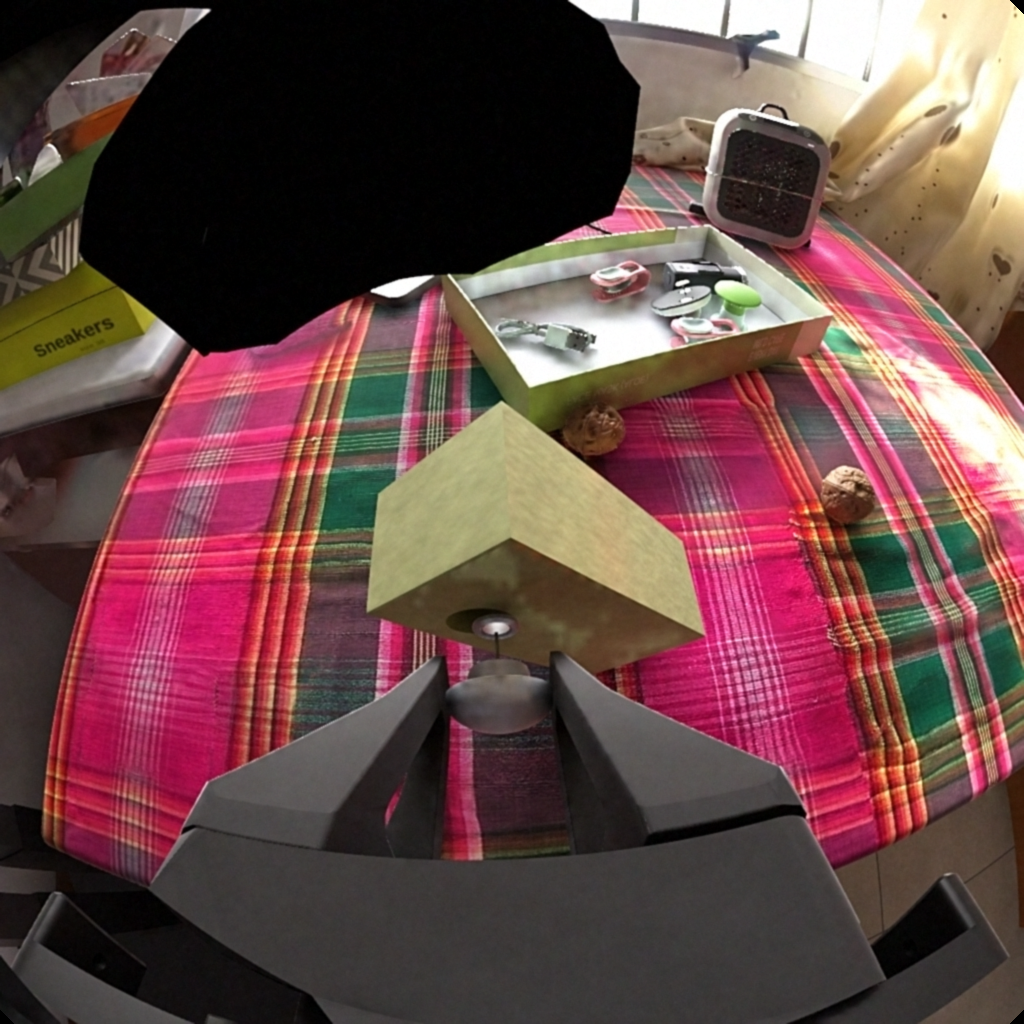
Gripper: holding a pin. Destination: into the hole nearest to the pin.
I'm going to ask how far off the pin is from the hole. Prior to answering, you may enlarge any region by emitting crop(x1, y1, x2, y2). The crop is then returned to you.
crop(340, 500, 590, 750)
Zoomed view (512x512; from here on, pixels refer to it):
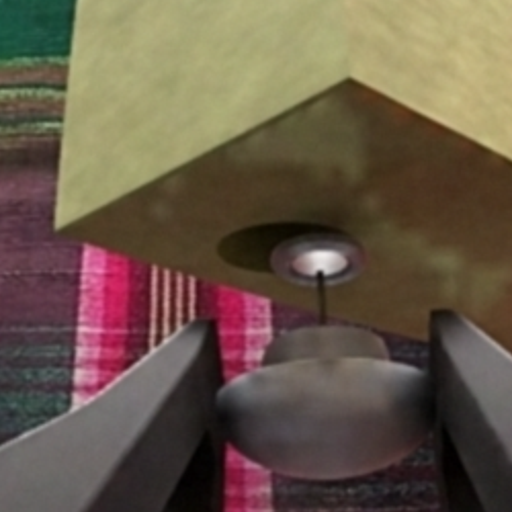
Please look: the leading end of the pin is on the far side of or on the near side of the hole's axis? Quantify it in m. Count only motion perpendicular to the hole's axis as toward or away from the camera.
0.0066 m to the near side
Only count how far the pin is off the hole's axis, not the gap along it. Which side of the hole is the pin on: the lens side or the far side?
the lens side
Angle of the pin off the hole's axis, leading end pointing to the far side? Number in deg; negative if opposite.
5
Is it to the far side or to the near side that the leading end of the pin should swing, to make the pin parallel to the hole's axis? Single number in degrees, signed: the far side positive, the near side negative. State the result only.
-5
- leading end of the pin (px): (318, 248)
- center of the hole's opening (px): (286, 249)
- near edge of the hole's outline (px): (284, 222)
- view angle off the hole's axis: 68°
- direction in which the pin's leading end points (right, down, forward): [-0.06, -0.78, 0.63]
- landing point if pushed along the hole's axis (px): (318, 230)
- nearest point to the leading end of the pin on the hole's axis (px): (287, 266)
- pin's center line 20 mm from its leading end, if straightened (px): (326, 397)
